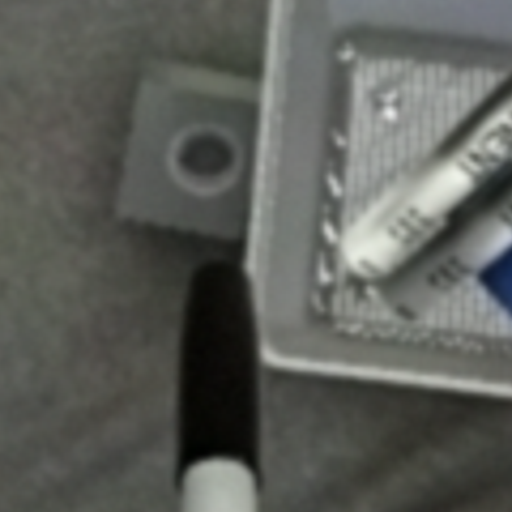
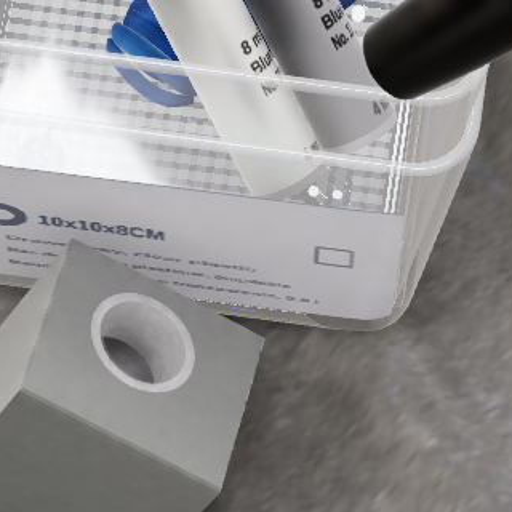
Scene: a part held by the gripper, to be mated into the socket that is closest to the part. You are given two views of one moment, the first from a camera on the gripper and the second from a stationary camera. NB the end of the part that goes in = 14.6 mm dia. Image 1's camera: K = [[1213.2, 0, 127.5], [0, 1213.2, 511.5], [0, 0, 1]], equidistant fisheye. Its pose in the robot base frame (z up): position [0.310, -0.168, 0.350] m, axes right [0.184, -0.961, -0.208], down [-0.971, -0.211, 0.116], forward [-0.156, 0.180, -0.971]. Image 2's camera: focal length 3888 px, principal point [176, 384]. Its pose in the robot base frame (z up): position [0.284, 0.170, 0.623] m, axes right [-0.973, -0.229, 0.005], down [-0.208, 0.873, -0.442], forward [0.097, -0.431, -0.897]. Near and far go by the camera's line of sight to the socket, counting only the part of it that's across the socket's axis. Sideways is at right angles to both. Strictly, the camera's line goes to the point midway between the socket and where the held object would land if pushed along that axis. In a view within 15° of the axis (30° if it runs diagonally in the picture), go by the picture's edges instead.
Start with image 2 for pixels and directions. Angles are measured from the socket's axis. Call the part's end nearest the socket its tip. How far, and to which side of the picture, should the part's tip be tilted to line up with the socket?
16° to the right
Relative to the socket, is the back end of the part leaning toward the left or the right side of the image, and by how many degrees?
Toward the right side, 16 degrees
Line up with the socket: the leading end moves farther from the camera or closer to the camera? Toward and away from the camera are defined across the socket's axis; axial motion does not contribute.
Closer
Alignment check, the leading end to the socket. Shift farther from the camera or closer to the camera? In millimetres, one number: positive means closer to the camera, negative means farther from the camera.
3.7
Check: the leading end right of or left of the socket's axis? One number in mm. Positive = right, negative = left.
0.5
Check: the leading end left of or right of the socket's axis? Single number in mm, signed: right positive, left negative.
0.5
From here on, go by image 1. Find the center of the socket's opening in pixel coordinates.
[205, 159]
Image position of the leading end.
[220, 282]
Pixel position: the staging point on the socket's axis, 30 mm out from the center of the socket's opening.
[205, 194]
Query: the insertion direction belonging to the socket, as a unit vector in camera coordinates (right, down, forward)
[0.06, -0.53, 0.84]
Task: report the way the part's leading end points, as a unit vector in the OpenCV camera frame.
[0.06, -0.77, 0.64]
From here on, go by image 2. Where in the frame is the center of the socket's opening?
[143, 342]
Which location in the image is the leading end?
[387, 64]
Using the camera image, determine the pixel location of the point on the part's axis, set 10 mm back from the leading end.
[436, 36]
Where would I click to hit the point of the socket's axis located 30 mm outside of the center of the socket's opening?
[223, 248]
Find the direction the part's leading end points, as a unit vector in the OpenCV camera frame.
[-0.69, 0.38, 0.62]
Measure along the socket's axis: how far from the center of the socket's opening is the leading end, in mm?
80.6 mm
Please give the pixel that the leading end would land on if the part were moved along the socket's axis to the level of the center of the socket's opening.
[156, 331]
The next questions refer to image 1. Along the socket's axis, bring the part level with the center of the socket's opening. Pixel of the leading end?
[217, 168]
